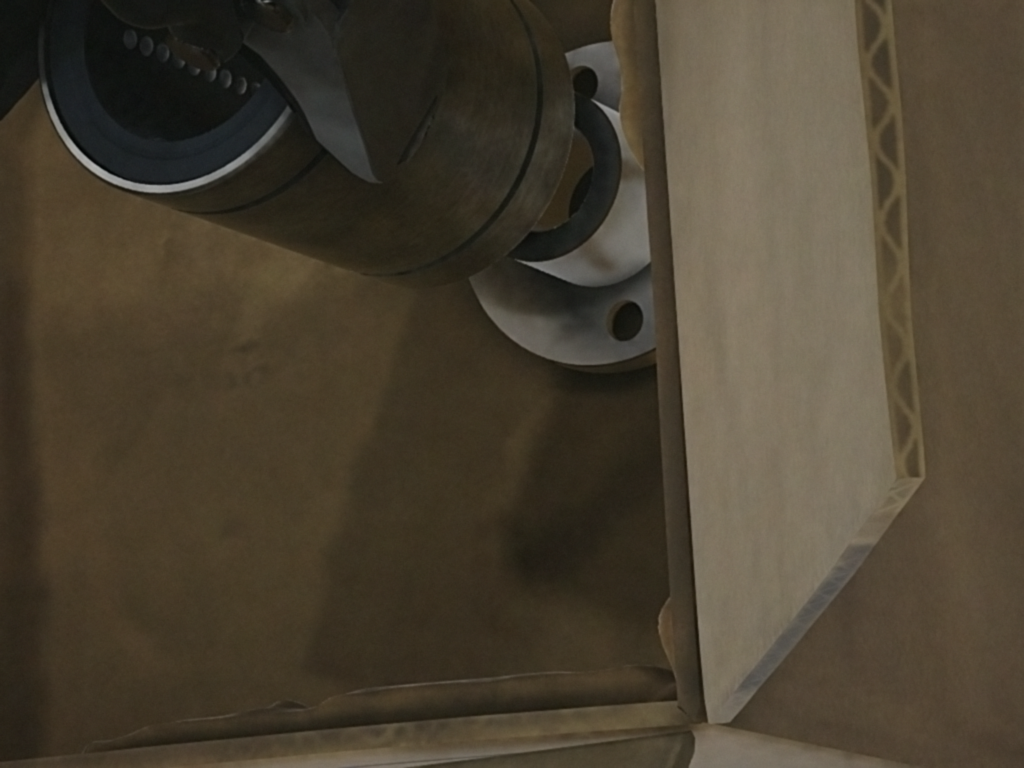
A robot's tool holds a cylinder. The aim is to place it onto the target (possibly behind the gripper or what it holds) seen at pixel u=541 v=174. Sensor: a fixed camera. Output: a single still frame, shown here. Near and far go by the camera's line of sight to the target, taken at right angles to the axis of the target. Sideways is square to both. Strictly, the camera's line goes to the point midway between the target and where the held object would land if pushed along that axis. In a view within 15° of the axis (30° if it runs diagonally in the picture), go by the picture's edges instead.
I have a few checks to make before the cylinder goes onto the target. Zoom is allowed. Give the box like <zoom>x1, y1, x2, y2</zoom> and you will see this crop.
<zoom>140, 0, 700, 560</zoom>
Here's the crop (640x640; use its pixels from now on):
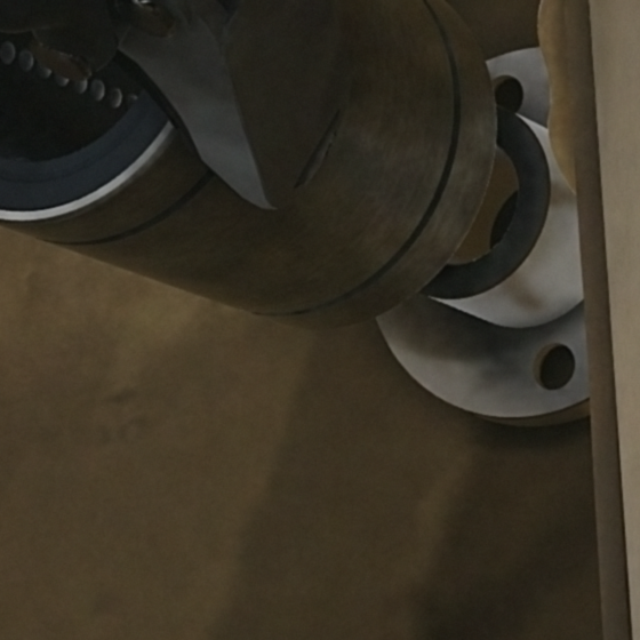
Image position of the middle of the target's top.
[459, 199]
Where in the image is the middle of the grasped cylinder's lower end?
[337, 149]
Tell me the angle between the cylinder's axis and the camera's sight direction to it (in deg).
34 deg
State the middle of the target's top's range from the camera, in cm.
55.1 cm
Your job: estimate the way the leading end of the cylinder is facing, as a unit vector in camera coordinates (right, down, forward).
[0.50, 0.16, 0.85]
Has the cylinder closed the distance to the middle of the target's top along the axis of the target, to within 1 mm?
No
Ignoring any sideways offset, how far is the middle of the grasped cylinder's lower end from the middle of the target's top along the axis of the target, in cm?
1.0 cm
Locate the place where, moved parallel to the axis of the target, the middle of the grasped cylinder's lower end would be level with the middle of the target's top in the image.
[374, 166]
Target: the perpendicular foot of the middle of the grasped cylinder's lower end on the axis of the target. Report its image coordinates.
[422, 182]
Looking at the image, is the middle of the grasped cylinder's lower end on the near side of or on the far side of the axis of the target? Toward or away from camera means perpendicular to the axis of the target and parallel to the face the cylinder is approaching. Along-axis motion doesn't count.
Far side
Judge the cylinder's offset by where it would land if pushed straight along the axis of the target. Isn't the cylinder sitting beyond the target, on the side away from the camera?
Yes
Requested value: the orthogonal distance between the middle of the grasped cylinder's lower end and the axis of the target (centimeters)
1.5 cm
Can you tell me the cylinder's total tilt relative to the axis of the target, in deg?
1 deg
